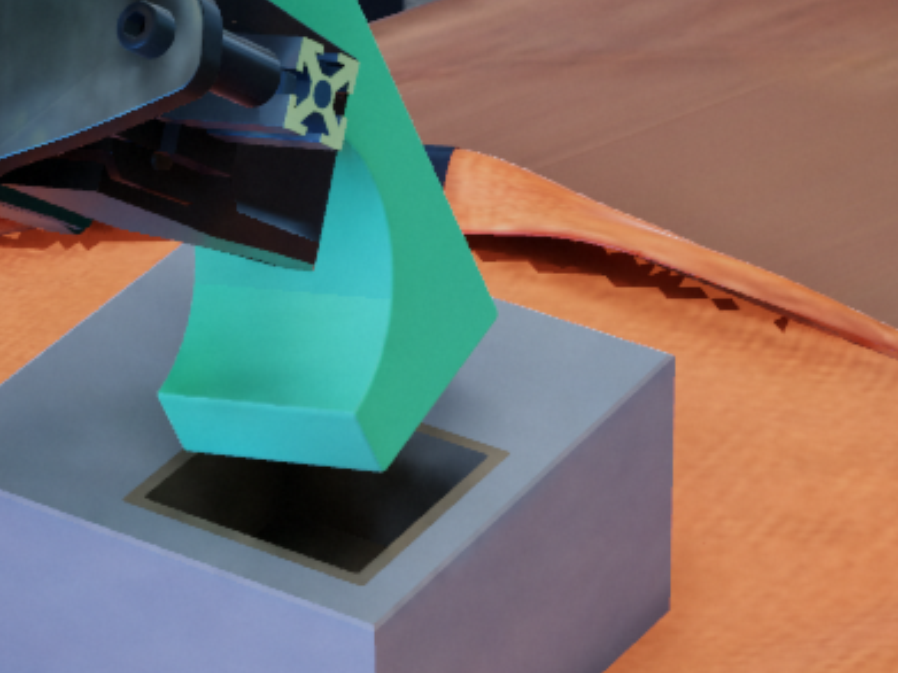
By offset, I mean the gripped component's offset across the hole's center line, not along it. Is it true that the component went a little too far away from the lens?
Yes

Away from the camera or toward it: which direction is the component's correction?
Toward the camera.

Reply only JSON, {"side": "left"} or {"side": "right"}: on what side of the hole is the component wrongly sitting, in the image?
{"side": "right"}

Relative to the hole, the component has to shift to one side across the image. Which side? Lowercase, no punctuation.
left

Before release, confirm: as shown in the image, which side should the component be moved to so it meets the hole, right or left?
Left

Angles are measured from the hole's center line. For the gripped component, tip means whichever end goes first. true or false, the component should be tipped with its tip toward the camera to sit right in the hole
true

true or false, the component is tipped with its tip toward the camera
false

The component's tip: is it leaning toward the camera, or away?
away

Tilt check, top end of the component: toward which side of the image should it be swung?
Right

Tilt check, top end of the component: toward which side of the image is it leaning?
Left

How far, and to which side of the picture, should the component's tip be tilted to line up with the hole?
20° to the left
